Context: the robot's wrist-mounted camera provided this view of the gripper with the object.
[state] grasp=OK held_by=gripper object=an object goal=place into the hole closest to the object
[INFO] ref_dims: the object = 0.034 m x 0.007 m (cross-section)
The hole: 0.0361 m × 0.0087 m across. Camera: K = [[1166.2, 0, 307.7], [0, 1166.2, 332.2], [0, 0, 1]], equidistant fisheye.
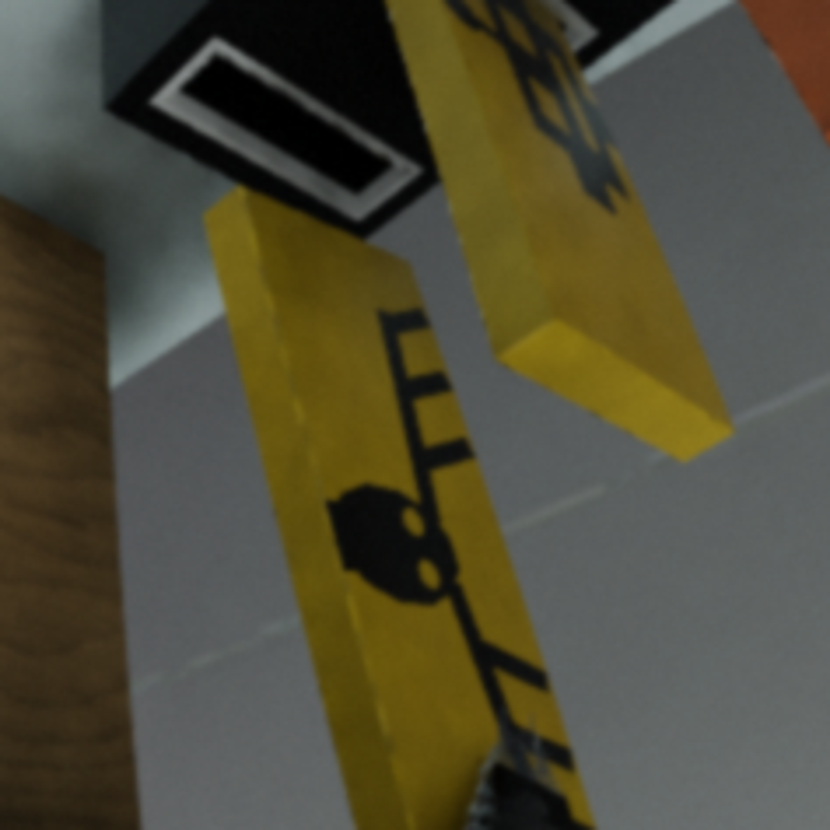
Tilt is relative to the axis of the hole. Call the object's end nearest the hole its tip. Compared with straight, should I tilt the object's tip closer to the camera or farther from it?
Farther from the camera.
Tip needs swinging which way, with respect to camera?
Away from the camera.
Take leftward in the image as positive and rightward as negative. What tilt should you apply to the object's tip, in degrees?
-5°
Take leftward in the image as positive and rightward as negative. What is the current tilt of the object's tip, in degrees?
5°
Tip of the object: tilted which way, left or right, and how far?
5° to the left
